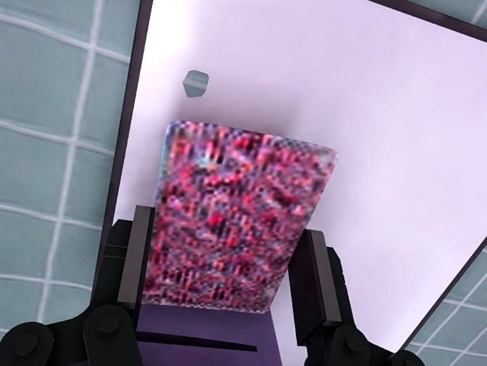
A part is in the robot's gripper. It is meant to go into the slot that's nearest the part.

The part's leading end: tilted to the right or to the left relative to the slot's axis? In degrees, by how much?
right, 1°

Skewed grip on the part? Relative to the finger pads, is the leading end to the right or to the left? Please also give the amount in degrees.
0°

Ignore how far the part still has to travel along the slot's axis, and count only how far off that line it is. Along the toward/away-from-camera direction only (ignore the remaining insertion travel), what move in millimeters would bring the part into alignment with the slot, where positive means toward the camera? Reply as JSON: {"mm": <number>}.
{"mm": 3.2}

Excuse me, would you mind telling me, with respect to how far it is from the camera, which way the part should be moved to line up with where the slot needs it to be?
Nearer the camera

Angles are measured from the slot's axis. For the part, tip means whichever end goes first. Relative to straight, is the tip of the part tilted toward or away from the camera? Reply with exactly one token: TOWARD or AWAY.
AWAY

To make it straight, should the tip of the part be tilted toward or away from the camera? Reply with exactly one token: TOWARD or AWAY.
TOWARD
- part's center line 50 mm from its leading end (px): (231,221)
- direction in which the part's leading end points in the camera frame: [-0.25, 0.81, 0.54]
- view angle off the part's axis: 39°
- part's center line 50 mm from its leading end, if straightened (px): (236,217)
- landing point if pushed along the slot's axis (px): (194,335)
